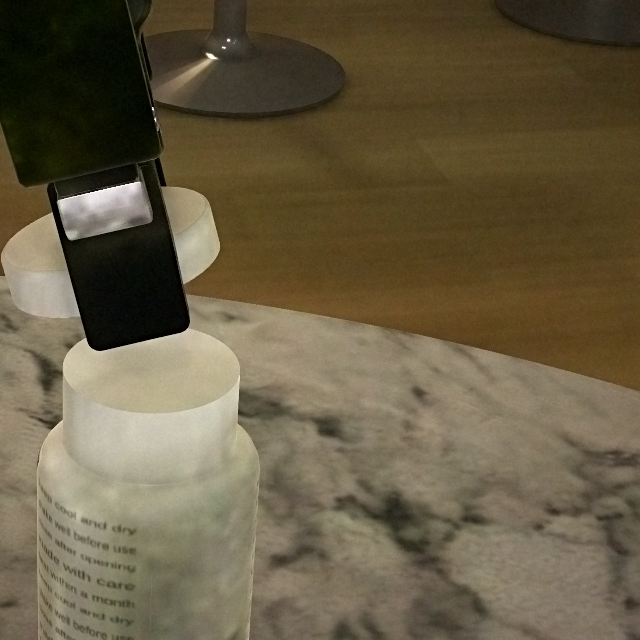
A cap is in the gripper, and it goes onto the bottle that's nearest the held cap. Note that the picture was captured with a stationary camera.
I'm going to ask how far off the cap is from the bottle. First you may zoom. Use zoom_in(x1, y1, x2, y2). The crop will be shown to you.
zoom_in(0, 140, 370, 510)
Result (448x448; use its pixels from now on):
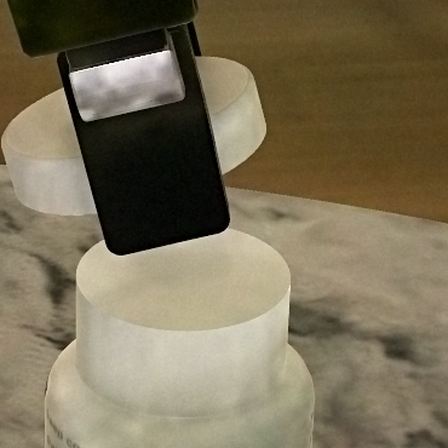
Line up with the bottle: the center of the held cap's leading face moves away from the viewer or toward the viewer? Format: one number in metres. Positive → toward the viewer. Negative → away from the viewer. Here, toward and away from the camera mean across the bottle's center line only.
-0.0065
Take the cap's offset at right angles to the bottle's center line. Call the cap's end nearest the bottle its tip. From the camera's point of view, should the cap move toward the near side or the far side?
Toward the far side.
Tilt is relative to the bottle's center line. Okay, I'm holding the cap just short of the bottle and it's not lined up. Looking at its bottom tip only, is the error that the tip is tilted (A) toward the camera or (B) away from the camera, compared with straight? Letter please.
A
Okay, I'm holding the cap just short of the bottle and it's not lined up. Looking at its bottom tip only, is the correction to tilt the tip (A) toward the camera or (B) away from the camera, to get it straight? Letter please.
B
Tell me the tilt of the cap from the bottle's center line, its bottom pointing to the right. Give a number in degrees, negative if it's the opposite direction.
16
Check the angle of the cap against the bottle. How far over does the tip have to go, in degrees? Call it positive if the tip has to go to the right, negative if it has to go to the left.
-16°
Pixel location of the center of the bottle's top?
(183, 273)
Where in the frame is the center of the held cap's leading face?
(141, 158)
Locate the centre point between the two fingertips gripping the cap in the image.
(170, 195)
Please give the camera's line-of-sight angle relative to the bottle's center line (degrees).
60 degrees
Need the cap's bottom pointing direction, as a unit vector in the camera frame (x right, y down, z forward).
[0.21, 0.89, 0.39]
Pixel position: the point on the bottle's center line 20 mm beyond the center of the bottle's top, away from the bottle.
(186, 180)
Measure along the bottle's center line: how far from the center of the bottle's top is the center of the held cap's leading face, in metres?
0.0278 m
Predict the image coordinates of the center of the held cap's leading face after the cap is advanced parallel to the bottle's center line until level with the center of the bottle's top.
(139, 290)
